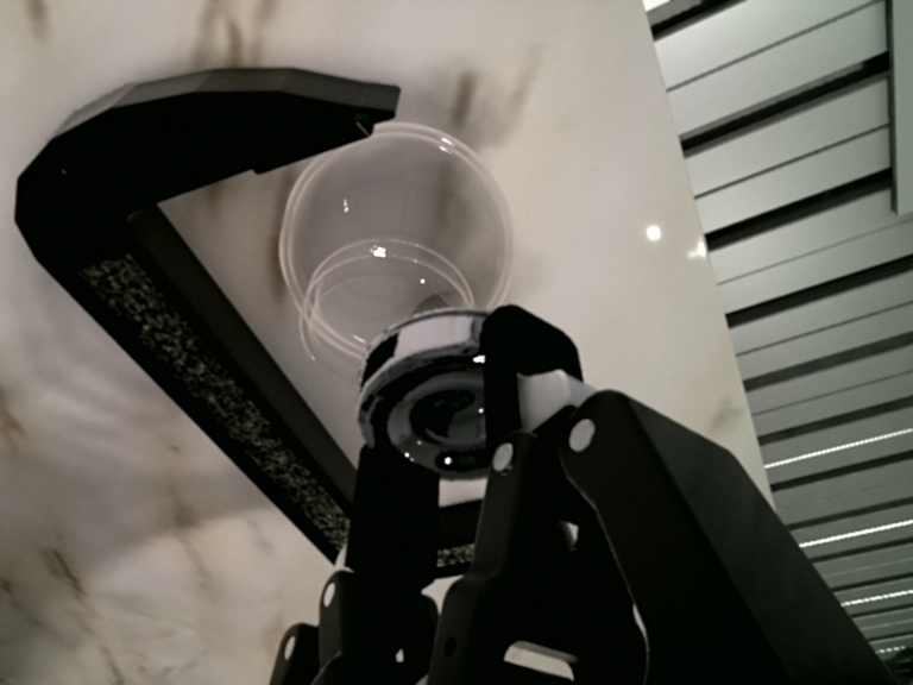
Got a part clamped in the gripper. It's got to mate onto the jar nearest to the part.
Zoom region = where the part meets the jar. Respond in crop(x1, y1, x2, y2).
crop(110, 40, 640, 570)
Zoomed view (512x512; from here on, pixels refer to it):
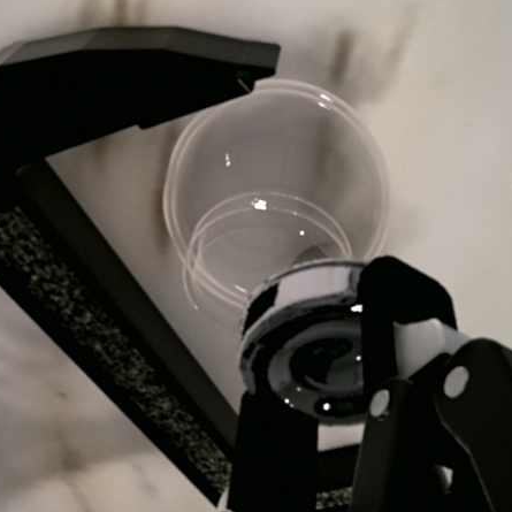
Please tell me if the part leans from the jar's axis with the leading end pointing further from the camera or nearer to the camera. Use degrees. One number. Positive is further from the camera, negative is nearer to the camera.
-3.7
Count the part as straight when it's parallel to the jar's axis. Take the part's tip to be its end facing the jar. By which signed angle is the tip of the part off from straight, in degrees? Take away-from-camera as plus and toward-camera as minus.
-3.7°
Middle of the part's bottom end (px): (337, 331)
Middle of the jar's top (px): (266, 291)
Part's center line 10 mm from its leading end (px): (338, 360)
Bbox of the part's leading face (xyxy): [239, 257, 436, 390]
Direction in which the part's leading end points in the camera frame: [-0.01, -0.70, 0.72]
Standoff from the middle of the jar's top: 15 mm
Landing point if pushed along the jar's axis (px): (338, 295)
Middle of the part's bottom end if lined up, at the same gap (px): (261, 326)
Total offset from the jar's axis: 20 mm
